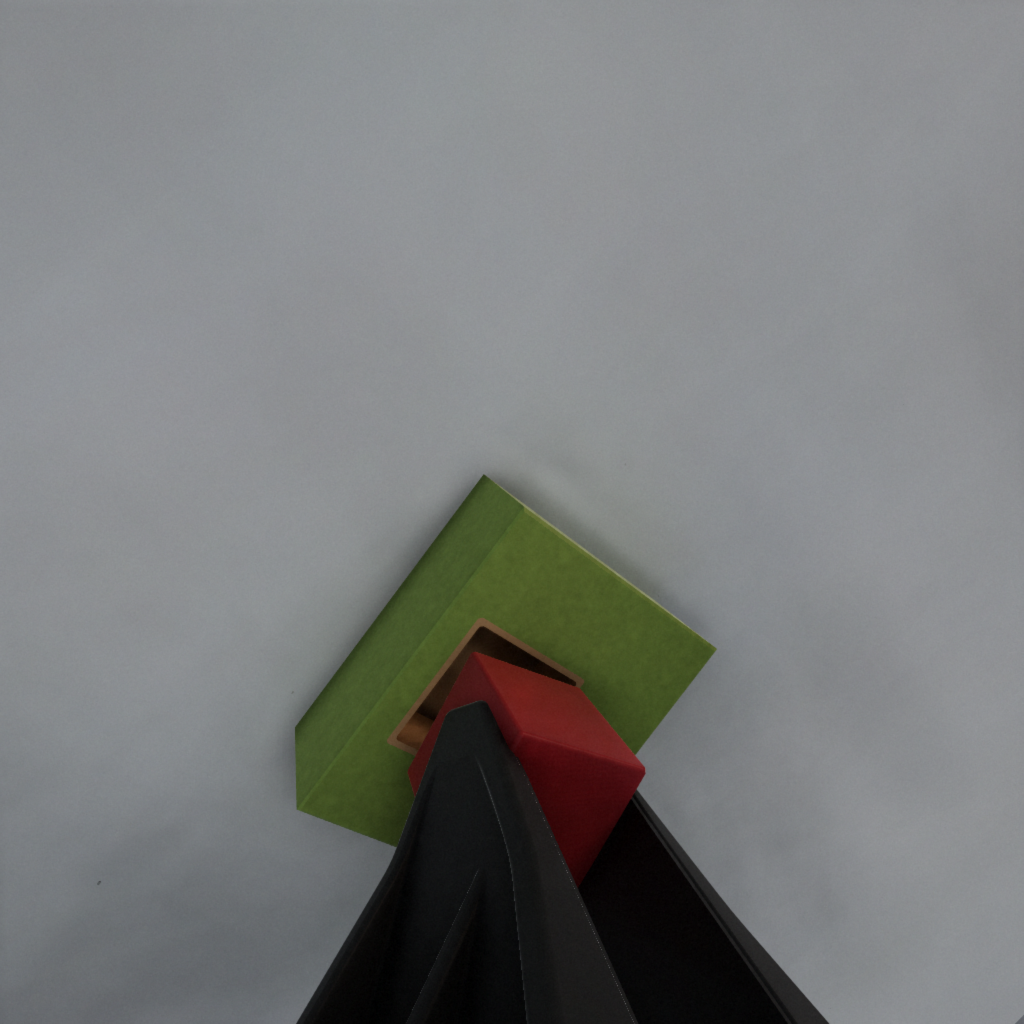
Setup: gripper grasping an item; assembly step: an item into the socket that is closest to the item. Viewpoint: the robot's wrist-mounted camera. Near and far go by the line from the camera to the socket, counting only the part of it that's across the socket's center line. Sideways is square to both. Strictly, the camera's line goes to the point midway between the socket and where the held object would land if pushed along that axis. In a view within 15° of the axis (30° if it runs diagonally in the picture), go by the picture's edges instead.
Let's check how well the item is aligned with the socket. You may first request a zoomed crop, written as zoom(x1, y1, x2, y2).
zoom(310, 530, 690, 910)
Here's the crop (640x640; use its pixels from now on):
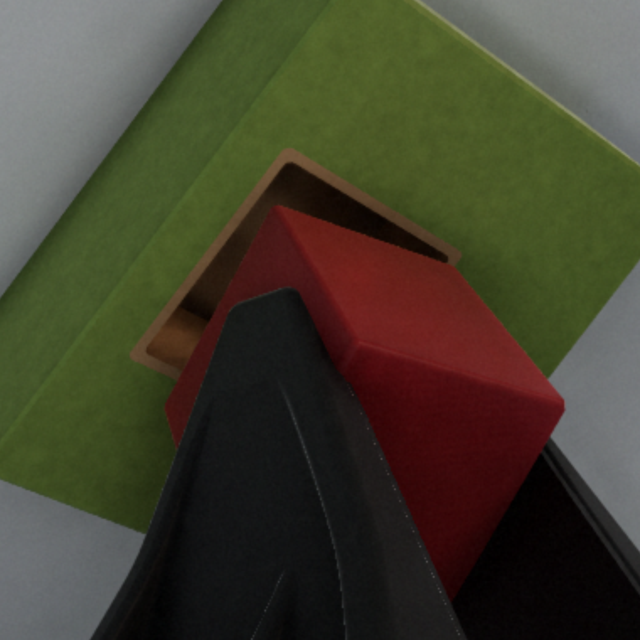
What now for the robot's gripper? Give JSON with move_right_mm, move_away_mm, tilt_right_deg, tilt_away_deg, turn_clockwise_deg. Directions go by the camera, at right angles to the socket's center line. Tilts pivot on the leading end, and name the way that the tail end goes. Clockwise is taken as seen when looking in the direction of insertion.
{"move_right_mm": 0.6, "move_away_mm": 0.0, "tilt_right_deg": 0, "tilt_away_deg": 0, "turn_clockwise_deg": 10}
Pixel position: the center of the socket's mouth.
(303, 303)
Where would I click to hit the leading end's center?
(313, 333)
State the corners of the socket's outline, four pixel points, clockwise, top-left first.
(288, 159), (450, 257), (316, 433), (142, 352)
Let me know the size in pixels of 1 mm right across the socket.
7.7
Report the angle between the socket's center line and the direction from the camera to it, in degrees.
37.8
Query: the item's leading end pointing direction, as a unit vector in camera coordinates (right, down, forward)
[-0.33, -0.28, 0.90]
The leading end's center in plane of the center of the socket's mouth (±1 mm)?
No
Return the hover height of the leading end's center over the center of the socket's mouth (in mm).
6
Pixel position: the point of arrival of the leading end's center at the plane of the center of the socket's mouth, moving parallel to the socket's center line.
(298, 305)
